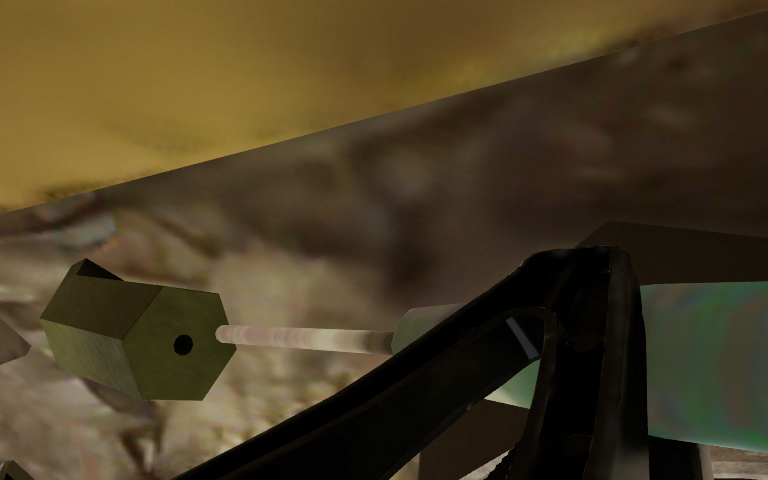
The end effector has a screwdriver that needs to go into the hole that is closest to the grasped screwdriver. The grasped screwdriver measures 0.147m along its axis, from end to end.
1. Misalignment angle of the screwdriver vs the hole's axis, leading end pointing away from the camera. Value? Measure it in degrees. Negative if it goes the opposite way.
2

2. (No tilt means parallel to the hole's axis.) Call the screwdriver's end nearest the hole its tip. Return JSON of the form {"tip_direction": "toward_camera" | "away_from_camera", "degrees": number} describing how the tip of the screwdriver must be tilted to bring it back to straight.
{"tip_direction": "toward_camera", "degrees": 2}

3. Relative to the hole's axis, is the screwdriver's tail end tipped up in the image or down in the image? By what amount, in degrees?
4° up

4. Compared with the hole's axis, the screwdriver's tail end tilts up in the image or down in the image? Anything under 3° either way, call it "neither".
up

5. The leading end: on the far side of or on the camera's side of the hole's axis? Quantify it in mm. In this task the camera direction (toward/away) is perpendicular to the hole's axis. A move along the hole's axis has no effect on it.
3.2 mm to the far side

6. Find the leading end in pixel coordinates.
(220, 333)

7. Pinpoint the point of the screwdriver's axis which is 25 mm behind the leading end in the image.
(284, 337)

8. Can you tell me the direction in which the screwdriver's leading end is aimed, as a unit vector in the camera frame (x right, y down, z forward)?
[-0.68, 0.07, 0.73]

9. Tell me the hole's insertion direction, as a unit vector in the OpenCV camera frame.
[-0.70, -0.01, 0.72]

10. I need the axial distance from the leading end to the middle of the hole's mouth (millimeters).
8.6

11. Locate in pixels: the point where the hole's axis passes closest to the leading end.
(202, 349)

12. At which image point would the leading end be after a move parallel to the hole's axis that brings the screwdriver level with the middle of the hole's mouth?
(200, 329)

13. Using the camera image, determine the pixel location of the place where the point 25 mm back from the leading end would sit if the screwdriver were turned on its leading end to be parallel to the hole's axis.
(286, 347)
